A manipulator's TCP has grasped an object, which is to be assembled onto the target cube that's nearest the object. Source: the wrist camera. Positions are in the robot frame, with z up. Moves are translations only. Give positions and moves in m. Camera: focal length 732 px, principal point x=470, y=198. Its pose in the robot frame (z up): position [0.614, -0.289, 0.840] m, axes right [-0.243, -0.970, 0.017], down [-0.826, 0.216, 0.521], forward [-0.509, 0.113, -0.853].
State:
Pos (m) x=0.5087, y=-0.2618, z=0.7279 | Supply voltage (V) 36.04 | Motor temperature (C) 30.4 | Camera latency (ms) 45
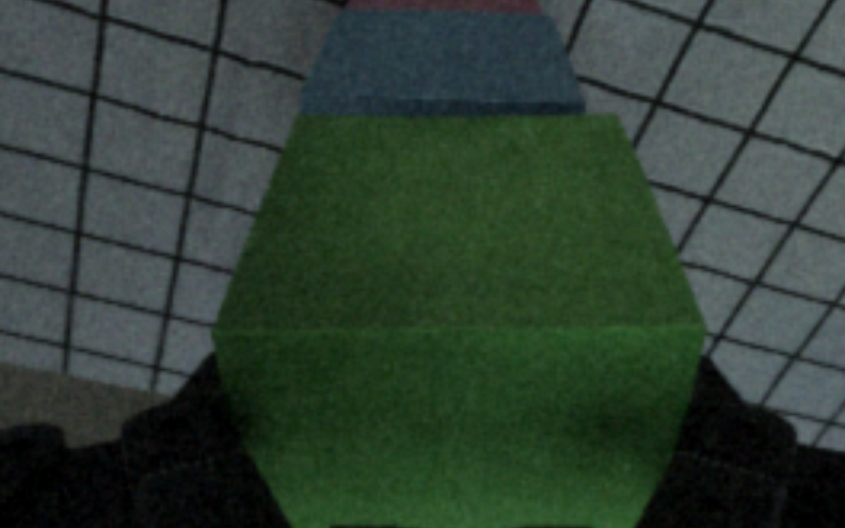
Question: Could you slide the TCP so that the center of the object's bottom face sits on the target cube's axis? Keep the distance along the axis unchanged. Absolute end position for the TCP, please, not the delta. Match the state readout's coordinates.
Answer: x=0.5066, y=-0.2561, z=0.7279
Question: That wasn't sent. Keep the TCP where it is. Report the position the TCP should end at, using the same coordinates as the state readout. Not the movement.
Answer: x=0.5087, y=-0.2618, z=0.7279
